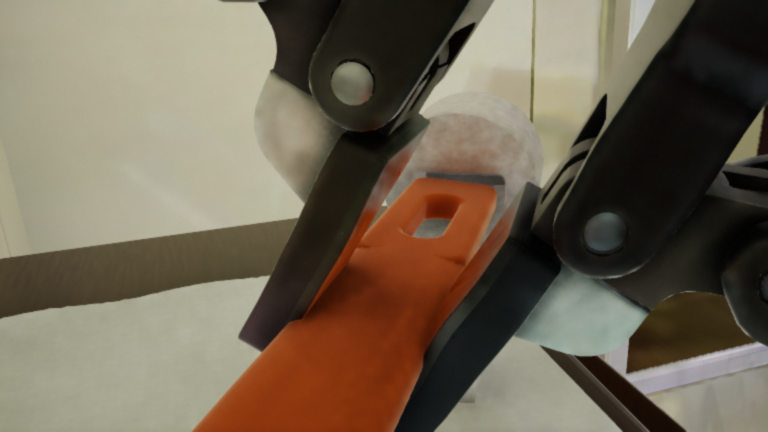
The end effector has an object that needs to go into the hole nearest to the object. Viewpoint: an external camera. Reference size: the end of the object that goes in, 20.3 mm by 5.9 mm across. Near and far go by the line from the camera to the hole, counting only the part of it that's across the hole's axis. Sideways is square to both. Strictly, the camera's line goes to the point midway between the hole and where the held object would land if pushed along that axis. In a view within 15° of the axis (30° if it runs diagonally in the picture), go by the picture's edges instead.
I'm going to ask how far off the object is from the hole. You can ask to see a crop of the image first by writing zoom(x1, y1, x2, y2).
zoom(390, 110, 600, 320)
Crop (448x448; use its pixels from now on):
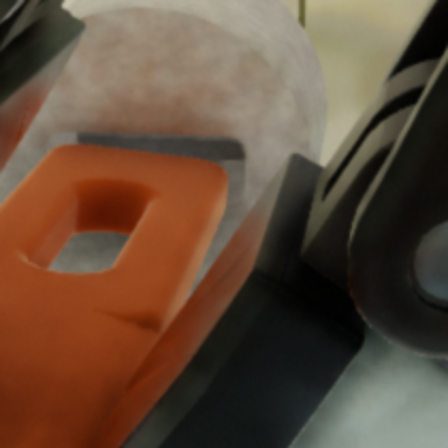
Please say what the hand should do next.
Tilt the object's back end 3° farther from the camera, pivoting on its leading end. Roll it 5° counterclockwise, as seen from its back end. Then slide it straight in.
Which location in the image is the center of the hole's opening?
x=144, y=168
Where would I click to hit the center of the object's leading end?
x=141, y=173
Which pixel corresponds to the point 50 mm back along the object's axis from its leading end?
x=33, y=341
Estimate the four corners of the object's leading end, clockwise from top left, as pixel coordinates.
x=63, y=137, x=225, y=158, x=219, y=208, x=59, y=187
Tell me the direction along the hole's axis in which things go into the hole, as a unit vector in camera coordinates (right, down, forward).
[0.26, -0.35, 0.90]
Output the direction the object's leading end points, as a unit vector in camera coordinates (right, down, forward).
[0.27, -0.31, 0.91]
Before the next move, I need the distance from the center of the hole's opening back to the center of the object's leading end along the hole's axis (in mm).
1.2 mm
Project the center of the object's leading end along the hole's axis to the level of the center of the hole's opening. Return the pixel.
x=142, y=169
